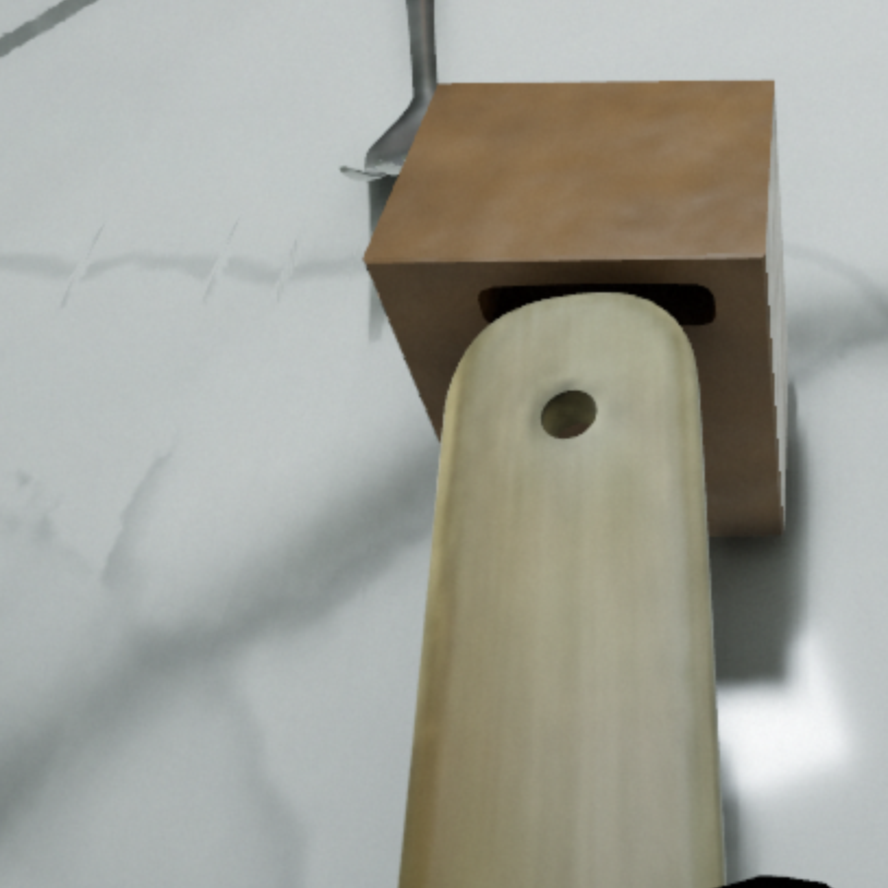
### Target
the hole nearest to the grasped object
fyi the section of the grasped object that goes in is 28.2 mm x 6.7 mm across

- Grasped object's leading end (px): (576, 304)
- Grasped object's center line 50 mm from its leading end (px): (565, 746)
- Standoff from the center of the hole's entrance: 3 mm
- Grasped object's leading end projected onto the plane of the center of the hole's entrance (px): (580, 286)
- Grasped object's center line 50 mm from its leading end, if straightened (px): (478, 750)
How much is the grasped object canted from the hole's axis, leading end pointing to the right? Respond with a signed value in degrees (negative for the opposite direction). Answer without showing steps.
-8
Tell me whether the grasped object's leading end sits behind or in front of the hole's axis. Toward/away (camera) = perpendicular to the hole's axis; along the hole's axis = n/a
In front
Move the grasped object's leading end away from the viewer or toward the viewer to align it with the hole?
Away
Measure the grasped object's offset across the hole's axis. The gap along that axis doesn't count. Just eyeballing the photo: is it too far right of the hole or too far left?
It's too far left.
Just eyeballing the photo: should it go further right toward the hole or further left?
It should go further right.
